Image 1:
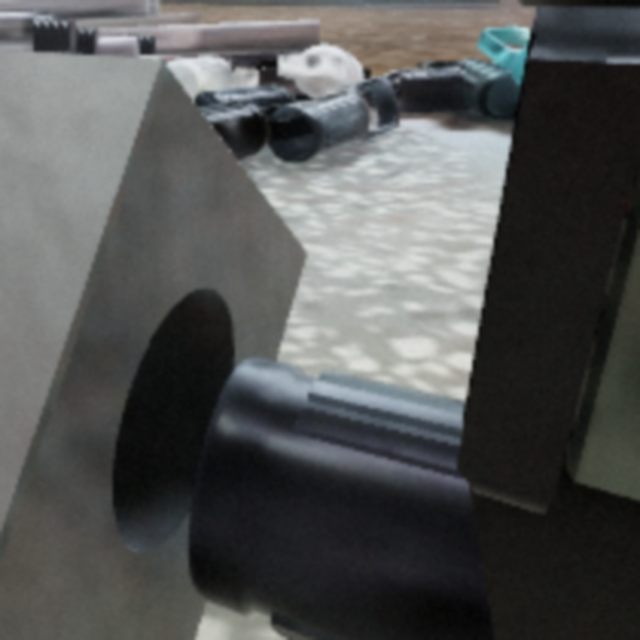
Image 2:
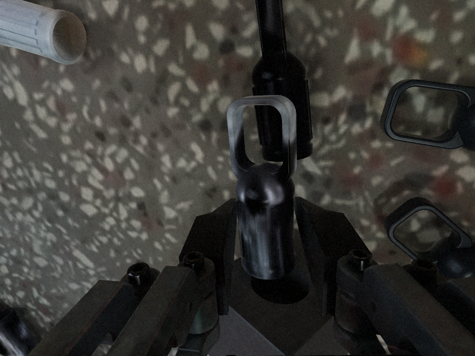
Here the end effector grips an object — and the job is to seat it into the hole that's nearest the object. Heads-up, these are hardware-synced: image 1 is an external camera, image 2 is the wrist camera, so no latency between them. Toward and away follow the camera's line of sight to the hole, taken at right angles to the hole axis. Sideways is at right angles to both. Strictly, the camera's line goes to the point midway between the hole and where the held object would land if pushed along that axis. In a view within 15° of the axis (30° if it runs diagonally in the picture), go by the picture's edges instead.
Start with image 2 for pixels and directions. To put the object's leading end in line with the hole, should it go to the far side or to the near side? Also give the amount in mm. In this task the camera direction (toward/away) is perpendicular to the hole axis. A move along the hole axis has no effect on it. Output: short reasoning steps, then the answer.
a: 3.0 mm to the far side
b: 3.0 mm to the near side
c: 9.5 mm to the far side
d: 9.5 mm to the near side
Image 2: leading end at (268, 261), hole at (280, 281)
Image 1: leading end at (230, 474), hole at (180, 419)
Let g be the gap along the axis, d the offset away from image 2's camera, and s the offset to the right in image 2
s ≈ -6.3 mm
In image 2 it looks 8.5 mm out along the axis: 0.77 g + 0.63 d + 0.02 s = 8.5
In image 1 it looks 4.0 mm across the axis (down is positive): 0.81 d + 0.59 s = 4.0
Solving: g = 3.4 mm, d = 9.5 mm
=> d

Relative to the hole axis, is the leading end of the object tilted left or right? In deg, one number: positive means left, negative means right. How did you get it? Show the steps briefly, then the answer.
Leading end at (268, 261)
50 mm back along its center line: (264, 169)
If it were straight, that would be at (274, 168)
The difference has a component of 10.2 px left
At about 2.24 px/mm, that's 10.2 / 2.24 = 4.6 mm
Its back end leans asin(4.6 / 50) = 5° that way, so its leading end points right
=> -5
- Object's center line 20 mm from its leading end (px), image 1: (434, 539)
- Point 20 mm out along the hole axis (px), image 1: (384, 492)
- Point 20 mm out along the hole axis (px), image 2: (283, 245)
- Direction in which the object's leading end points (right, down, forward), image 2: [0.08, 0.94, 0.35]
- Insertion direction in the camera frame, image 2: [-0.02, 0.94, 0.35]
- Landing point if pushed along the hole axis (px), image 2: (268, 267)
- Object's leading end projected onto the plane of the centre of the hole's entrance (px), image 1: (203, 464)
